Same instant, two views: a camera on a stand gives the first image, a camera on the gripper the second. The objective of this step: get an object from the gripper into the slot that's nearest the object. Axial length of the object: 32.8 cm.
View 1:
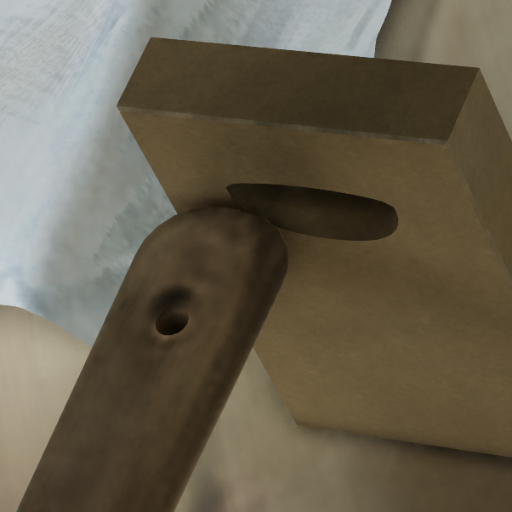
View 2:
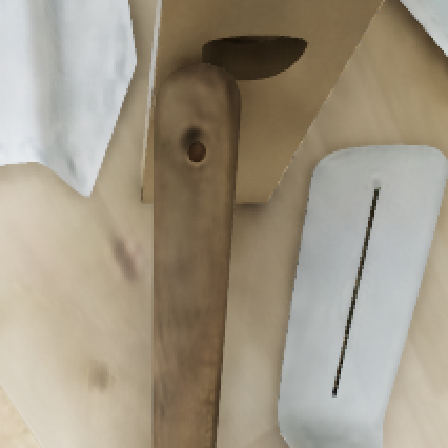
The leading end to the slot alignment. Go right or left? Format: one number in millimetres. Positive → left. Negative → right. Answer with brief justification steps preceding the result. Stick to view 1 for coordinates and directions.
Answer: Leading end at (235, 224), slot at (317, 213)
Gap along the axis ≈ 2.2 mm
Pushed straight in, it lands at (240, 214)
Its miss has a component of 68.7 px left
Scale that way ≈ 5.91 px/mm
Offset = 68.7 / 5.91 = 11.6 mm
So: -11.6
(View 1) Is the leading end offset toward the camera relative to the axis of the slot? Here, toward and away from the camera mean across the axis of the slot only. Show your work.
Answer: View 1: leading end at (235, 224), slot at (317, 213)
View 2: leading end at (197, 77), slot at (250, 59)
Let g be the gap along the axis, d the offset away from view 1's camera, and s the offset to the right in view 1
s ≈ -11.6 mm
In view 1 it looks 7.5 mm out along the axis: 0.87 g + 0.5 d + 0.01 s = 7.5
In view 2 it looks -16.3 mm across the axis (right is positive): -0.74 d + 0.67 s = -16.3
Solving: g = 2.1 mm, d = 11.5 mm
So: no
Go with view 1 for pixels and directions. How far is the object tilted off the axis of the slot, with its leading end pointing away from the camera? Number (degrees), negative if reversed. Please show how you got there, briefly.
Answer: If it were straight, the object would be seen about 61° from end-on
It's seen about 60° from end-on
Its rear end leans 61 - 60 = 1° toward the camera, so its leading end points away from the camera
So: 1
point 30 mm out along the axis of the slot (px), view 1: (251, 357)
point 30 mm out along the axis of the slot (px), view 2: (243, 169)
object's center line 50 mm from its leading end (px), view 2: (190, 249)
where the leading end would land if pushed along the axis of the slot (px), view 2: (197, 69)
